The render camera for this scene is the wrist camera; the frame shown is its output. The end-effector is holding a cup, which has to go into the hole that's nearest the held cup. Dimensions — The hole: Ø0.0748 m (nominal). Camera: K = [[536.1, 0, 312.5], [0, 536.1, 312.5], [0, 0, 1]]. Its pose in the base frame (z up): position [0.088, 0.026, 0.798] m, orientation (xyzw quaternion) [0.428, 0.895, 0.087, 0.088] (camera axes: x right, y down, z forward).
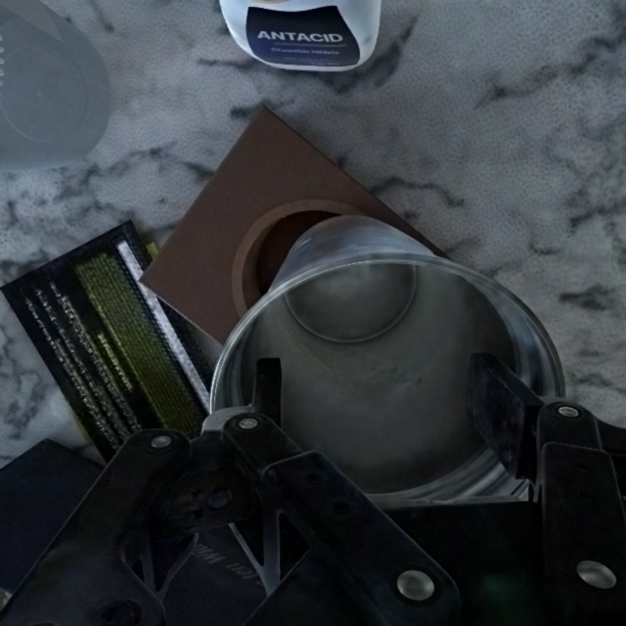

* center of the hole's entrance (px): (315, 285)
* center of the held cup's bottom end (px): (350, 279)
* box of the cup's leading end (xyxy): [285, 214, 414, 338]
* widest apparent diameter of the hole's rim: 150 px
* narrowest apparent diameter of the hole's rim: 145 px
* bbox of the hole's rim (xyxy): [241, 210, 390, 356]
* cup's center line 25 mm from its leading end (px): (355, 297)
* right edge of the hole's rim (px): (390, 286)
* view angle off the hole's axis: 11°
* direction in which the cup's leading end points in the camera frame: [-0.02, -0.39, 0.92]
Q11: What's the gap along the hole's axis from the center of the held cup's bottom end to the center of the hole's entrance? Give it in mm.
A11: Can't tell exactly from nearly end-on: about 0 to 16 mm. A look from the side would settle it.
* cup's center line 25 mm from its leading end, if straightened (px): (349, 289)
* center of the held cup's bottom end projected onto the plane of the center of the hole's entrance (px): (350, 276)
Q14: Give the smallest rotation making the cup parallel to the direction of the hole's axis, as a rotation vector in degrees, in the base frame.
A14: [10, -4, 0]
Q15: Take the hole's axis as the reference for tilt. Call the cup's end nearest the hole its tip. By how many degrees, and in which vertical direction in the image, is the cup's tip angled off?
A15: 9° up
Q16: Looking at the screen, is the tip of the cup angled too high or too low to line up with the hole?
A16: Too high
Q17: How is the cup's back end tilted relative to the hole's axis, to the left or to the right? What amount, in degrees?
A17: 6° right
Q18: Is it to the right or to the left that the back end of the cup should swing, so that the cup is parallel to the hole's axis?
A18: left
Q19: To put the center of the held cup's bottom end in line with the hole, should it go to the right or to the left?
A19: left
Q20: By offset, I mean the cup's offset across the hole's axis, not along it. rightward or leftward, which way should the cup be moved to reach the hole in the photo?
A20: leftward
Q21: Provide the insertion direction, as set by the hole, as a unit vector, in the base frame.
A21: [0.00, 0.00, -1.00]
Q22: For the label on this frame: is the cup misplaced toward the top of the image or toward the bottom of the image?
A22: Top
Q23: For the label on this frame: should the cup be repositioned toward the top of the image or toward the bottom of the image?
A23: Bottom
